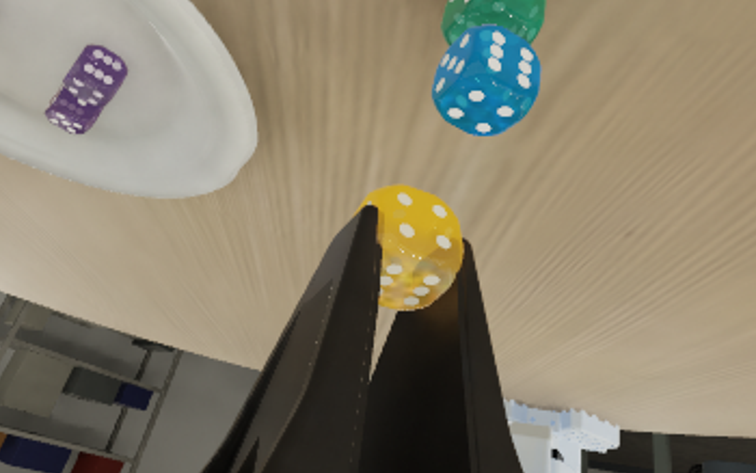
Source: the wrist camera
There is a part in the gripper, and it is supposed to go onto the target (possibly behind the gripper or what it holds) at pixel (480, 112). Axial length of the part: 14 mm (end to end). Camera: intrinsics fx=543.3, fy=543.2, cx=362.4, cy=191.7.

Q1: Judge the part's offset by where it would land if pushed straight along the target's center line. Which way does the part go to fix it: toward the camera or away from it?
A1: Toward the camera, 4.4 mm.
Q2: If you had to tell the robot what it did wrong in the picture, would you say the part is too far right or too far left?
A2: I'd say it's too far left.
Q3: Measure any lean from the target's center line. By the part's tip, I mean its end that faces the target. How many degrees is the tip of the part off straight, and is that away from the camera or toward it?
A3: 15°, away from the camera
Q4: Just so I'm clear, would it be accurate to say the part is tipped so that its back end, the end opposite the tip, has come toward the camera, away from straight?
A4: Yes
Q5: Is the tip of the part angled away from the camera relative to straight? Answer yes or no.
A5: yes
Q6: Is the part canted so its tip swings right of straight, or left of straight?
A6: Left
